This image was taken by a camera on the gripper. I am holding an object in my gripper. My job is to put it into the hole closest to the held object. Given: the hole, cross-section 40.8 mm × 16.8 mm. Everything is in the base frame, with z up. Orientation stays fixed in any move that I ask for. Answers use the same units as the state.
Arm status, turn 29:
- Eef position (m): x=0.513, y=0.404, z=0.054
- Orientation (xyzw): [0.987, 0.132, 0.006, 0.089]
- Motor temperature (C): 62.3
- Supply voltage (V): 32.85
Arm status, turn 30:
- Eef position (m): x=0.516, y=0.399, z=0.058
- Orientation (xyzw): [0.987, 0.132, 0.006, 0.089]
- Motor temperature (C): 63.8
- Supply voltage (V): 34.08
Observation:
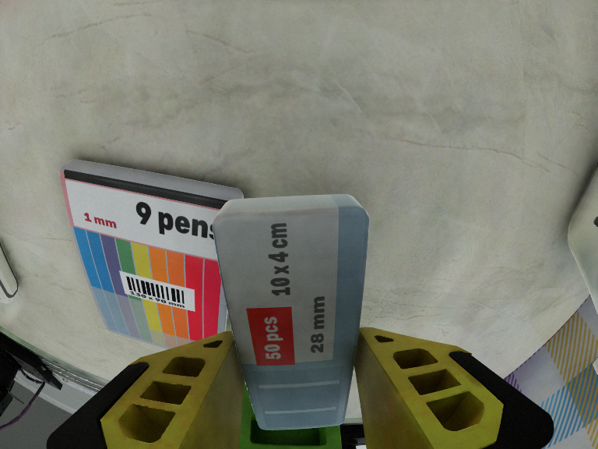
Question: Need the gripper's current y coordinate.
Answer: 0.399 m
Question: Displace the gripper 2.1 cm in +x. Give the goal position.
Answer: x=0.537, y=0.399, z=0.058
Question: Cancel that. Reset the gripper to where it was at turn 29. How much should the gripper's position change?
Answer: x=-0.003, y=0.005, z=-0.004
